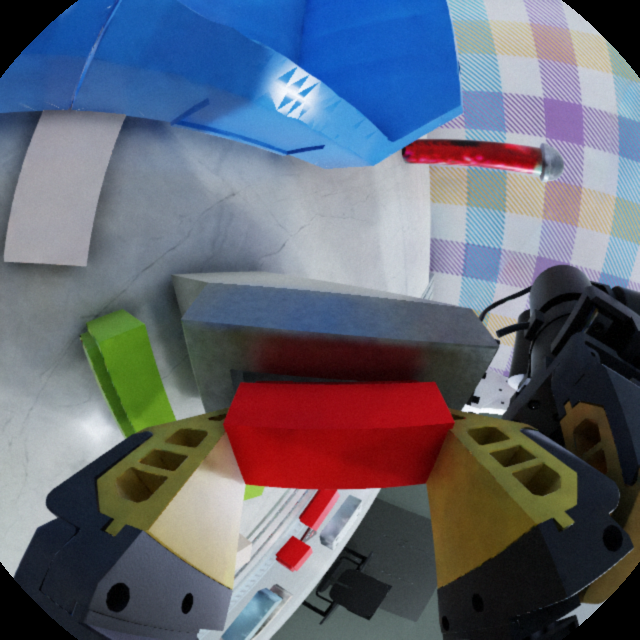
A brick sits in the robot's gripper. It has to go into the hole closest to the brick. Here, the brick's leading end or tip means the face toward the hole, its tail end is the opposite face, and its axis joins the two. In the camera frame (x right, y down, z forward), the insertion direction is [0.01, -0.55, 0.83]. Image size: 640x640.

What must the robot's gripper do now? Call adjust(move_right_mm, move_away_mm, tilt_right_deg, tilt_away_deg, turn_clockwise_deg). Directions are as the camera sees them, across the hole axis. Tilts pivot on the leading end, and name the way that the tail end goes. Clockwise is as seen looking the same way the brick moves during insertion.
adjust(-6.9, 3.3, 1, 9, 7)

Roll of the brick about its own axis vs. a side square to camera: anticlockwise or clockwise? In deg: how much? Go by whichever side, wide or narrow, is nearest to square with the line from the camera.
clockwise, 3°

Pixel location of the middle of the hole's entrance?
(318, 407)

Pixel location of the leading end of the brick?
(337, 410)

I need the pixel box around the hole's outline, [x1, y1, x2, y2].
[229, 369, 412, 433]

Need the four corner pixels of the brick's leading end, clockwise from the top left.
(251, 379), (422, 378), (409, 431), (262, 432)

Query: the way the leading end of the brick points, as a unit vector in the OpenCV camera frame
[0.03, -0.42, 0.91]

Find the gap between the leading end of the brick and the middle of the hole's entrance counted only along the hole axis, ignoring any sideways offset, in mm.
4.0 mm

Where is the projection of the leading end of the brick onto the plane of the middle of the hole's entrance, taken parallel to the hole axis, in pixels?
(337, 401)
